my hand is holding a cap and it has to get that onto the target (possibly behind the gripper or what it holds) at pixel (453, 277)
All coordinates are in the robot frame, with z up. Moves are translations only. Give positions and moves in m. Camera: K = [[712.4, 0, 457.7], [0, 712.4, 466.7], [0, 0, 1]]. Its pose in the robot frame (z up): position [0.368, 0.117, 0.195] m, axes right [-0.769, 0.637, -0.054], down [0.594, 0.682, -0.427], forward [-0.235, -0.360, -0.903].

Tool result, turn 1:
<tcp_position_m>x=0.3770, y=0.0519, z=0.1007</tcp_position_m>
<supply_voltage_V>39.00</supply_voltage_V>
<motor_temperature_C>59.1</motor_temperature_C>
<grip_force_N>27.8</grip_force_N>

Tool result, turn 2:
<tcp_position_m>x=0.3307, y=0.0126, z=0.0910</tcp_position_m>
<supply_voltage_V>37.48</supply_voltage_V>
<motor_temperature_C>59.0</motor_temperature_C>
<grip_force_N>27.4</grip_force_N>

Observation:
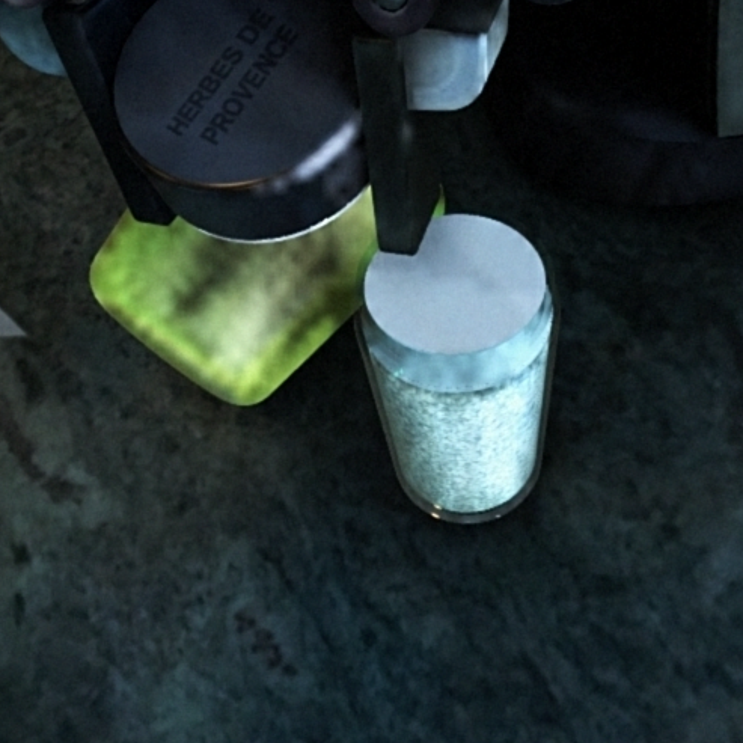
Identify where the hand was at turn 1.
x=0.3770, y=0.0519, z=0.1007
